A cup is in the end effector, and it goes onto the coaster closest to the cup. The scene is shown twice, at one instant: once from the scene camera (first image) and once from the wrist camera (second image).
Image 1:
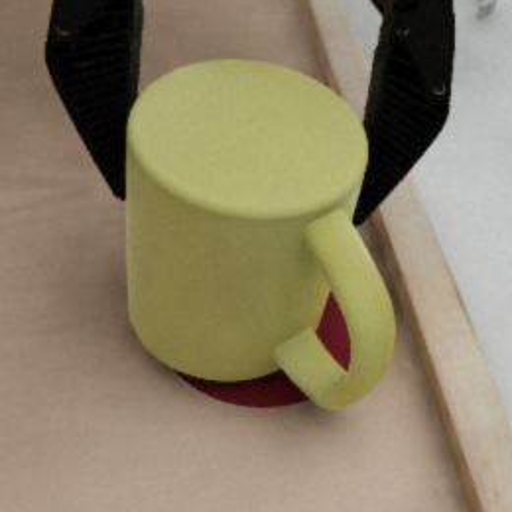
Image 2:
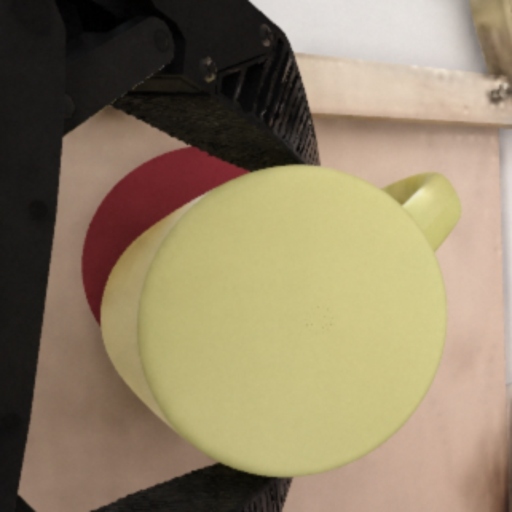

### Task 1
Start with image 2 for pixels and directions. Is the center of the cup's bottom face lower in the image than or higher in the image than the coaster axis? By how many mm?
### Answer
Lower, 16.6 mm
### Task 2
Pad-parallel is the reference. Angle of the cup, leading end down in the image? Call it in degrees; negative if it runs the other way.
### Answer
0
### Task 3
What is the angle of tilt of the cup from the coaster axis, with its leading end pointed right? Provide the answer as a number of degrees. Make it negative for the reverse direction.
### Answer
-2
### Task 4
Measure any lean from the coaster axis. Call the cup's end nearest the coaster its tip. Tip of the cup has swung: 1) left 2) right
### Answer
1
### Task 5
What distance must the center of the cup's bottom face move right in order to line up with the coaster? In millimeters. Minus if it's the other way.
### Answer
2.7
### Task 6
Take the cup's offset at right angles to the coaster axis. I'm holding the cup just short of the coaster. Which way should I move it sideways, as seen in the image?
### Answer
Right.
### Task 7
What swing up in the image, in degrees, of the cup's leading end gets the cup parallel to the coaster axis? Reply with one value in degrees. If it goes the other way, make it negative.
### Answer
6
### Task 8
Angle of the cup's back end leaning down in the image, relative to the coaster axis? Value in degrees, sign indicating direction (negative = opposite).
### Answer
-6
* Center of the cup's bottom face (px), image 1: [227, 300]
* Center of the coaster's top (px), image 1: [268, 312]
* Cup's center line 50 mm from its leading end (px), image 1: [238, 218]
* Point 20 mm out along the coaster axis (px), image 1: [268, 281]
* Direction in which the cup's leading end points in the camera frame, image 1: [-0.23, 0.68, 0.69]
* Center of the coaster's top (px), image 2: [226, 265]
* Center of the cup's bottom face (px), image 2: [225, 311]
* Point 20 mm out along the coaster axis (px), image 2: [238, 270]
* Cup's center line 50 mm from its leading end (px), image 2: [265, 316]
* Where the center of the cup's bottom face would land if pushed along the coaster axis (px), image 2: [221, 308]
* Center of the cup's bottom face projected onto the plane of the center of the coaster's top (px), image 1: [228, 311]
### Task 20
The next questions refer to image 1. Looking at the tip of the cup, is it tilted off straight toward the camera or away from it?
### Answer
Away
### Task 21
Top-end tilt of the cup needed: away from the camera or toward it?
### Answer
The top end needs tilting 2° away from the camera.
